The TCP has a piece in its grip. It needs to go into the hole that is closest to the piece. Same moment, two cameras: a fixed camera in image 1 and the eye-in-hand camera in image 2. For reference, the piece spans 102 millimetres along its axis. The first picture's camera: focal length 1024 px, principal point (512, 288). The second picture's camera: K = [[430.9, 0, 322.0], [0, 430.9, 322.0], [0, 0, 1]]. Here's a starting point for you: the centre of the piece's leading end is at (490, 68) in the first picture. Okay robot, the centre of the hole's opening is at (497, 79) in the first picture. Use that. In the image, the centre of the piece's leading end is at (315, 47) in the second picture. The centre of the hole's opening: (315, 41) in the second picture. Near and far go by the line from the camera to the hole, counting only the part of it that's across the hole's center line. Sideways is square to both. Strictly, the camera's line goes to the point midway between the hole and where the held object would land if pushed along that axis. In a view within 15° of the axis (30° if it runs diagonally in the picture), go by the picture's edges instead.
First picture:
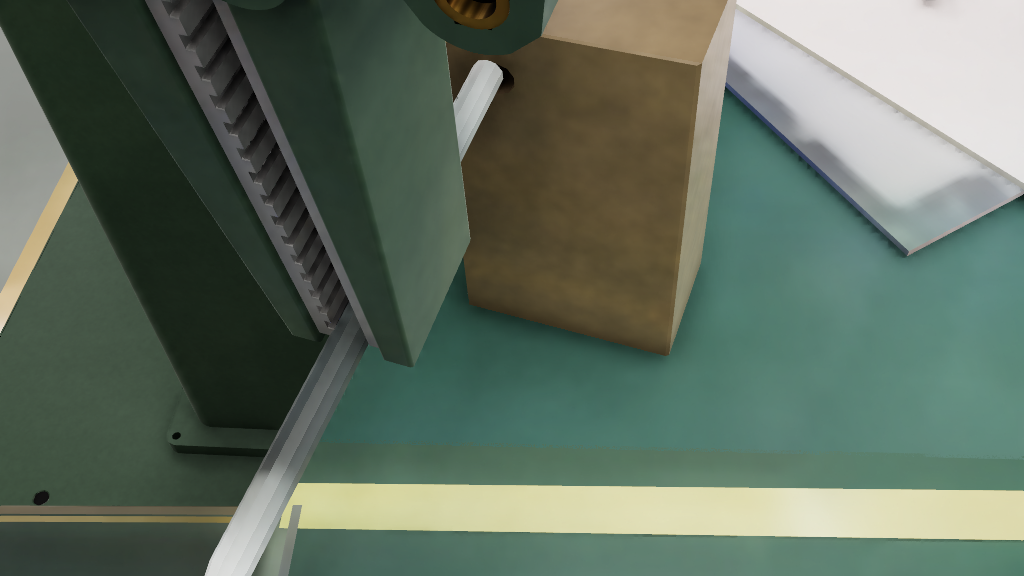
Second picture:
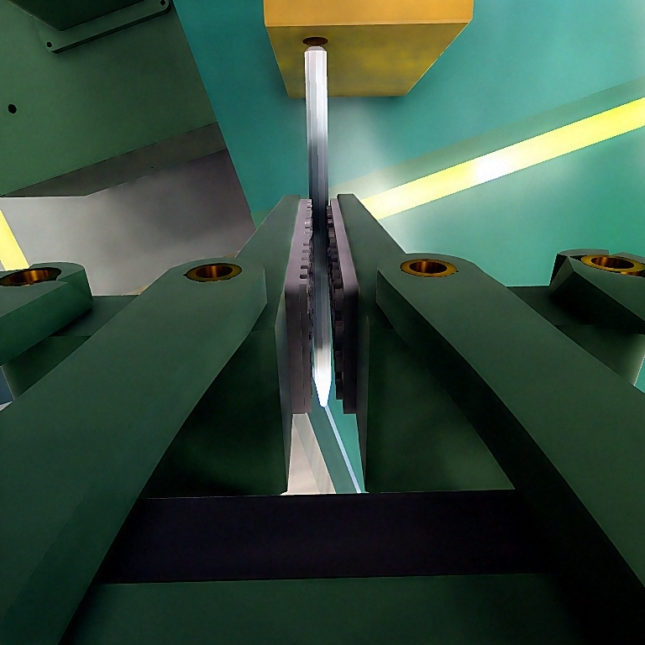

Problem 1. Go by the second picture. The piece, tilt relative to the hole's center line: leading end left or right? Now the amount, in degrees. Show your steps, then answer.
Leading end at (315, 47)
50 mm back along its center line: (320, 251)
If it were straight, that would be at (319, 255)
The difference has a component of 0.6 px right
At about 3.56 px/mm, that's 0.6 / 3.56 = 0.2 mm
Its back end leans asin(0.2 / 50) = 0° that way
Final answer: 0°
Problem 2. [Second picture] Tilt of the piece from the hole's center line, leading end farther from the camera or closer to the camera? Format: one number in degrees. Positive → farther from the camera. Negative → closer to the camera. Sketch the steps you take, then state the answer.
If it were straight, the piece would be seen about 74° from end-on
It's seen about 81° from end-on
Its back end leans 81 - 74 = 7° farther from the camera, so its leading end points closer to the camera
Final answer: -7
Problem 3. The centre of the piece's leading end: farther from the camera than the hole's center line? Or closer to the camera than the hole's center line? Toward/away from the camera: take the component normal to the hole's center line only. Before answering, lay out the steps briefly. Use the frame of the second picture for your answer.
The second picture: leading end at (315, 47), hole at (315, 41)
The first picture: leading end at (490, 68), hole at (497, 79)
Let g be the gap along the axis, d the offset away from the second picture's camera, and s the offset to the right in the second picture
s ≈ 0.0 mm
In the second picture it looks 1.3 mm out along the axis: 0.96 g + 0.28 d = 1.3
In the first picture it looks -2.0 mm across the axis (right is positive): 0.46 d + 0.89 s = -2.0
Solving: g = 2.6 mm, d = -4.3 mm
Final answer: Closer
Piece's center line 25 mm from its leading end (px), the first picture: (434, 175)
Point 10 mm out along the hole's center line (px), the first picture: (476, 114)
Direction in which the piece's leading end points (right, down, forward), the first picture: [0.34, -0.79, 0.51]
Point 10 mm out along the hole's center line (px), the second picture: (316, 86)
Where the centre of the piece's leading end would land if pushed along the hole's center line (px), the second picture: (315, 35)
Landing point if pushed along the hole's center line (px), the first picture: (495, 59)
